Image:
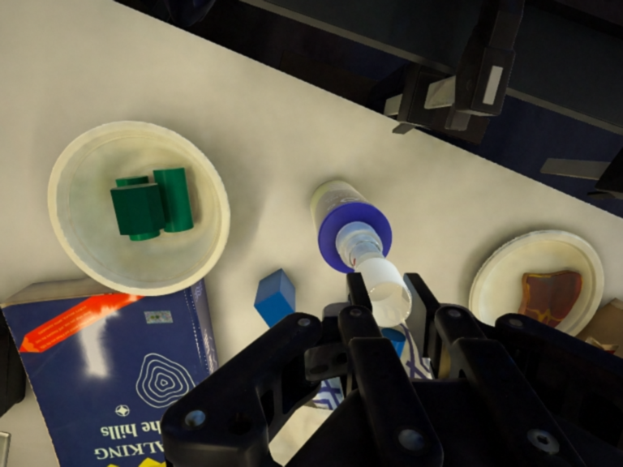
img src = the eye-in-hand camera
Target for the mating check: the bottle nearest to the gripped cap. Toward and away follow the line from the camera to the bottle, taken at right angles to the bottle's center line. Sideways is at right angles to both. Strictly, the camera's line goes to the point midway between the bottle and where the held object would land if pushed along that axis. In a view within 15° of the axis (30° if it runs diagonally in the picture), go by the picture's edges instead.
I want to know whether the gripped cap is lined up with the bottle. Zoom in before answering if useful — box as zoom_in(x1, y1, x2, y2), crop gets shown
zoom_in(340, 220, 440, 320)
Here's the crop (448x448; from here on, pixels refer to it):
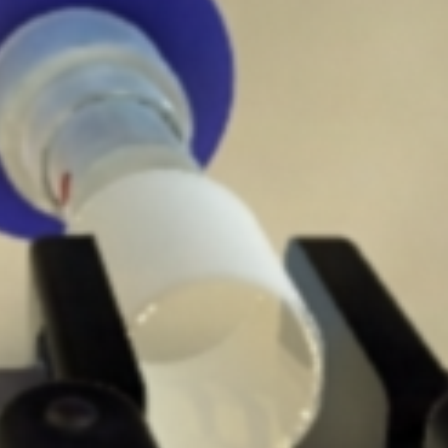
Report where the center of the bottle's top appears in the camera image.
[142, 209]
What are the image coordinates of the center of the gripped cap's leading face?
[161, 271]
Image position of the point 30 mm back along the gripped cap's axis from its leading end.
[214, 373]
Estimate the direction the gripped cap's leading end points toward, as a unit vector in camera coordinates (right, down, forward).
[0.01, -0.20, 0.98]
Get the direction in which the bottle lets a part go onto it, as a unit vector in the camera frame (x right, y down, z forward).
[-0.04, -0.27, 0.96]
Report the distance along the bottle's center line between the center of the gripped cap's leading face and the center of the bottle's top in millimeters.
8.6 mm
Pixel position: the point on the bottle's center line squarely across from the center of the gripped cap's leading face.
[157, 236]
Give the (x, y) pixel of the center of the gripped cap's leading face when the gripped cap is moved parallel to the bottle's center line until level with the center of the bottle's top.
[146, 243]
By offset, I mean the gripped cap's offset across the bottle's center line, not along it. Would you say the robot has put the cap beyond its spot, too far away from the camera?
Yes
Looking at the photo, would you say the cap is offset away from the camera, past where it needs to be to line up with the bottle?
Yes
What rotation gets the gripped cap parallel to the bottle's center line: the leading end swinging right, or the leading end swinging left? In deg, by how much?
Left, 1°
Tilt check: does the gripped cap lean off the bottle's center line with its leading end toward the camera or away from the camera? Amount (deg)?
Away, 5°
